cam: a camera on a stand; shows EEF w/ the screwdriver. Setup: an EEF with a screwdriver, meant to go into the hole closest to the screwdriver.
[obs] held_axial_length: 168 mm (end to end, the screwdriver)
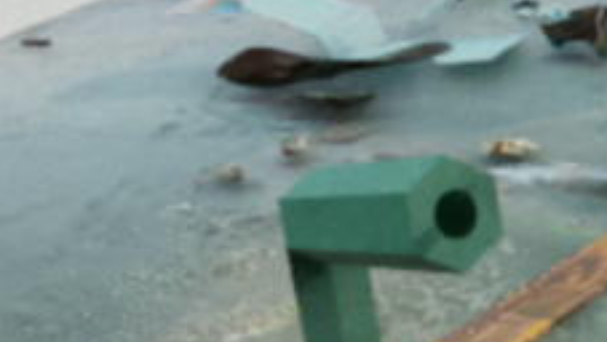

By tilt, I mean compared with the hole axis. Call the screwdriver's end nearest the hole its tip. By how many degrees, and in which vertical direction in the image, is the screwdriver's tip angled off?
7° up

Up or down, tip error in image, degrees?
Up 7°

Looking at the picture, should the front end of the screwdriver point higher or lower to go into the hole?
lower

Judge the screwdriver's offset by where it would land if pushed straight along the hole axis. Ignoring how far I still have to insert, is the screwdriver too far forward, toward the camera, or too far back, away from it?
It's too far back.

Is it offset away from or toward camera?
Away

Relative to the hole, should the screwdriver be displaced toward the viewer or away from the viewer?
Toward the viewer

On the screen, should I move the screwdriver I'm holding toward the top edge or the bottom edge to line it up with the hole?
bottom

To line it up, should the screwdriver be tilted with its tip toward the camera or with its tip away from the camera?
Tilt it 8° with its tip away from the camera.
